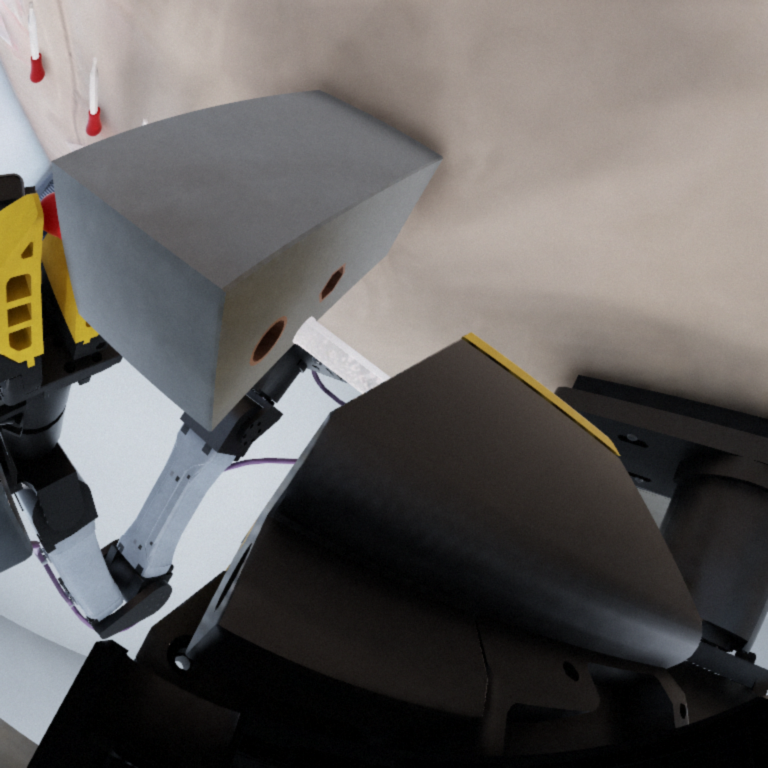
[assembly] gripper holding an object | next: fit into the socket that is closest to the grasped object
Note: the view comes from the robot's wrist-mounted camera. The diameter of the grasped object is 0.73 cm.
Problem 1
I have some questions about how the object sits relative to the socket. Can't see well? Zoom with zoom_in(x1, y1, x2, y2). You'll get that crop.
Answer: zoom_in(210, 240, 380, 410)
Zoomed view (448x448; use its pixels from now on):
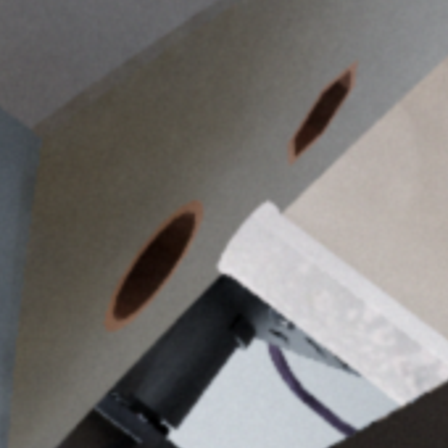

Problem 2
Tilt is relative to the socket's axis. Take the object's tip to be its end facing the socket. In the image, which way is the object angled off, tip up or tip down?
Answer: Tip up

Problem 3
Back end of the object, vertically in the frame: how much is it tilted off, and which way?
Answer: 1.7°, down

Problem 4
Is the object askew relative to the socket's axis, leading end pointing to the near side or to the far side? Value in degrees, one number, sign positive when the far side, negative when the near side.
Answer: -1.7

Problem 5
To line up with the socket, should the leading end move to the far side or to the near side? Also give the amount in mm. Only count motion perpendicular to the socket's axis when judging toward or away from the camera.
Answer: Near side, 4.0 mm

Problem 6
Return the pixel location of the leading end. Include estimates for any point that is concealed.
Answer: [244, 235]

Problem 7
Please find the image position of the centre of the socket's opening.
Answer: [154, 266]

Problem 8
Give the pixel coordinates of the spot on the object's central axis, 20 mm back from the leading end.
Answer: [429, 376]

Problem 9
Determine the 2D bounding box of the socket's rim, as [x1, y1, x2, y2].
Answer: [113, 212, 195, 320]

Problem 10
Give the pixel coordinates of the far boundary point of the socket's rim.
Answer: [169, 274]

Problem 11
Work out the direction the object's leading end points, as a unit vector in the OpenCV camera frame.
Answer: [-0.79, -0.61, -0.07]

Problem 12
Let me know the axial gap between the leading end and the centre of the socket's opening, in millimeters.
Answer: 3.8 mm

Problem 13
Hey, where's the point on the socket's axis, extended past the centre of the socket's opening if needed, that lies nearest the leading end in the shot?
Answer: [190, 292]

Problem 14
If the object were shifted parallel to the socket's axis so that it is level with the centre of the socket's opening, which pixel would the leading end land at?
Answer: [209, 210]

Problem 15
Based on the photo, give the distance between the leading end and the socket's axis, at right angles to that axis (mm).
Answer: 7.7 mm
